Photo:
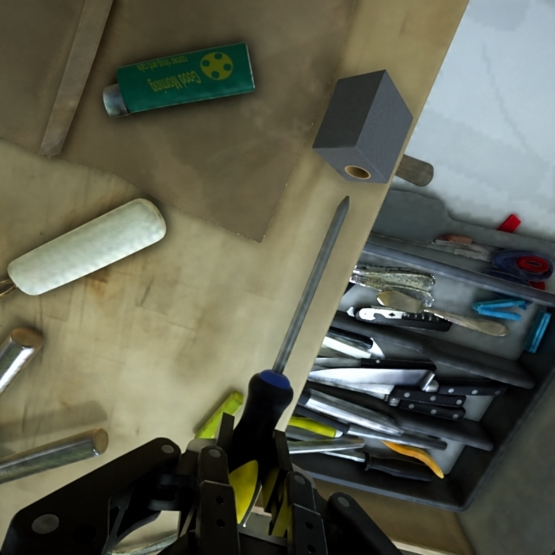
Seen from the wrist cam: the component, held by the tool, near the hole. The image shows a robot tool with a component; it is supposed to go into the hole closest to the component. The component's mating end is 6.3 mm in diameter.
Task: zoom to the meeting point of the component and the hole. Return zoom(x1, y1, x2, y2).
zoom(300, 140, 400, 240)
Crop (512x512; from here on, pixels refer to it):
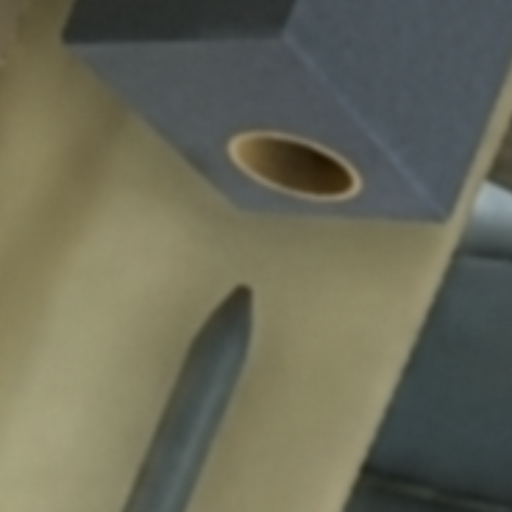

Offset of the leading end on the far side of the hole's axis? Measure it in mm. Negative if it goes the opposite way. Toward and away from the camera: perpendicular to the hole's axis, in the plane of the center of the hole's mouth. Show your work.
Leading end at (245,287), hole at (293,166)
Gap along the axis ≈ 10.0 mm
Pushed straight in, it lands at (280,198)
Its miss has a component of 34.5 px away from the camera
Scale that way ≈ 3.76 px/mm
Offset = 34.5 / 3.76 = 9.2 mm
Final answer: 9.2

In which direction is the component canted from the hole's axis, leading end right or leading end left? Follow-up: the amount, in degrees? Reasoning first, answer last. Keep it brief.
Leading end at (245,287)
20 mm back along its center line: (174,463)
If it were straight, that would be at (175,463)
The difference has a component of 1.1 px left
At about 9.62 px/mm, that's 1.1 / 9.62 = 0.1 mm
Its back end leans asin(0.1 / 20) = 0° that way
Final answer: 0 degrees

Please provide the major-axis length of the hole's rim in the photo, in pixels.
123 px

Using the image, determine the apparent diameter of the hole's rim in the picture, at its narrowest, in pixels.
48 px

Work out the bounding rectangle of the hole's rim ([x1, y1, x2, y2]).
[235, 136, 352, 195]

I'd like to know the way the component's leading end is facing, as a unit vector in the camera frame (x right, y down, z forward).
[0.37, -0.93, 0.01]
